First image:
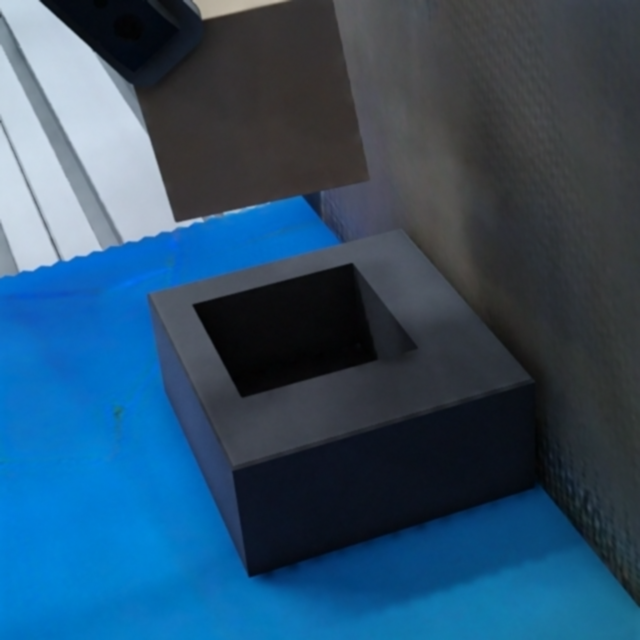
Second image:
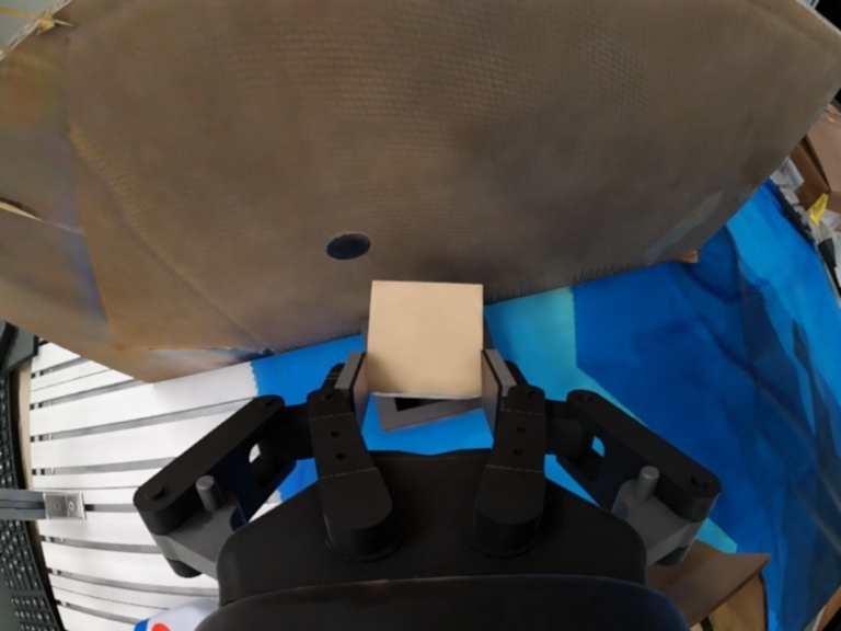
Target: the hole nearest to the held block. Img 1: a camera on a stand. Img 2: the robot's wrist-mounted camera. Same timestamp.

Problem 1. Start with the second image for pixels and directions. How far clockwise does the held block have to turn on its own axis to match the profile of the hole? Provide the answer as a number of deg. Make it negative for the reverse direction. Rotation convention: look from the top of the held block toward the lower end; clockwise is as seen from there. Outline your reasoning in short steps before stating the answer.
Across its lower end, its midline runs from (380, 351) to (469, 355)
Matched to the hole, that would run from (381, 363) to (467, 343)
So it's rolled about 15° clockwise
Answer: -15
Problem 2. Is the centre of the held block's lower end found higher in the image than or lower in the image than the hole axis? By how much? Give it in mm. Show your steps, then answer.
Lower end at (424, 353), hole at (424, 368)
Gap along the axis ≈ 52.2 mm
Pushed straight in, it lands at (423, 373)
Its miss has a component of 5.1 px toward the bottom of the picture
Scale that way ≈ 1.42 px/mm
Offset = 5.1 / 1.42 = 3.6 mm
Answer: 3.6 mm lower
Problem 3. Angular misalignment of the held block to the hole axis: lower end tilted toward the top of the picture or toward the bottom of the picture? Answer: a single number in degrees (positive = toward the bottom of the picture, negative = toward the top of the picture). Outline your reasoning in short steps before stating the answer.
Lower end at (424, 353)
30 mm back along its center line: (425, 344)
If it were straight, that would be at (425, 337)
The difference has a component of 7.2 px toward the bottom of the picture
At about 2.03 px/mm, that's 7.2 / 2.03 = 3.5 mm
Its top leans asin(3.5 / 30) = 7° that way, so its lower end points toward the top of the picture
Answer: -7
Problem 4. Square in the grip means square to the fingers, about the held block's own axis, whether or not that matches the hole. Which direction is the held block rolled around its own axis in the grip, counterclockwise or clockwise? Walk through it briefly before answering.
Across its lower end, its midline runs from (380, 351) to (469, 355)
Square in the fingers, that would run from (380, 354) to (469, 352)
So it's rolled about 3° clockwise
Answer: Clockwise
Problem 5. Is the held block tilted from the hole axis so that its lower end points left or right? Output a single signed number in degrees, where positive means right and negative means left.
1
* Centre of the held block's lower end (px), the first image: (268, 158)
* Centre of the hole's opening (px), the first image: (300, 325)
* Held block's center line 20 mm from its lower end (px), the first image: (250, 88)
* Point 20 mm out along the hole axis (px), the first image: (294, 264)
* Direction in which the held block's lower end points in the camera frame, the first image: [0.20, 0.81, 0.54]
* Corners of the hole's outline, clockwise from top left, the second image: (381, 342), (450, 327), (468, 394), (396, 411)
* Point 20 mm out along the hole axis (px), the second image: (424, 361)
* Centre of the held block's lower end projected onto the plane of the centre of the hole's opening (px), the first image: (288, 326)
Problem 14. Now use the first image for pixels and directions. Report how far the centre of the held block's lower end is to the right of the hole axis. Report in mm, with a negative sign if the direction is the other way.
-3.6
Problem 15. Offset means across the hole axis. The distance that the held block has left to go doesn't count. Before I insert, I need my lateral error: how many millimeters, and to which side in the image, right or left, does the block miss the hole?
3.6 mm, left
